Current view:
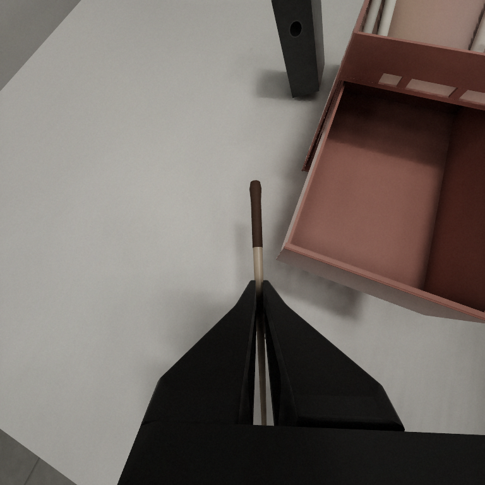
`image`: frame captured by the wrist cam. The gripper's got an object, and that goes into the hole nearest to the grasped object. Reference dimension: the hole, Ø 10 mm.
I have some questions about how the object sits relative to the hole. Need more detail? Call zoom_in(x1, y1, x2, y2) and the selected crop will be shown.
zoom_in(130, 0, 420, 290)
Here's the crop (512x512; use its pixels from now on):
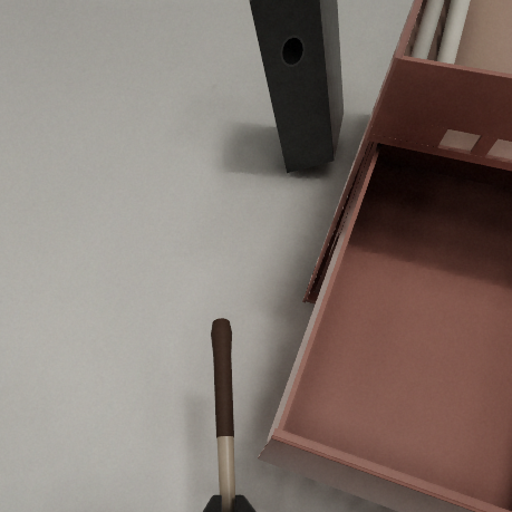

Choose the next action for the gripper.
Tilt the object's tail end 15 deg left, pivoting on its leading end. Shift the object 0.16 cm to the far side. Then guide it straight in.
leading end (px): [221, 322]
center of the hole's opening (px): [292, 51]
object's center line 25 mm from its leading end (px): [223, 383]
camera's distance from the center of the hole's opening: 25.8 cm
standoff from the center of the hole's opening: 15.74 cm
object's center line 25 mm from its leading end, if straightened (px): [205, 381]
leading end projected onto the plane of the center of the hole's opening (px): [293, 47]
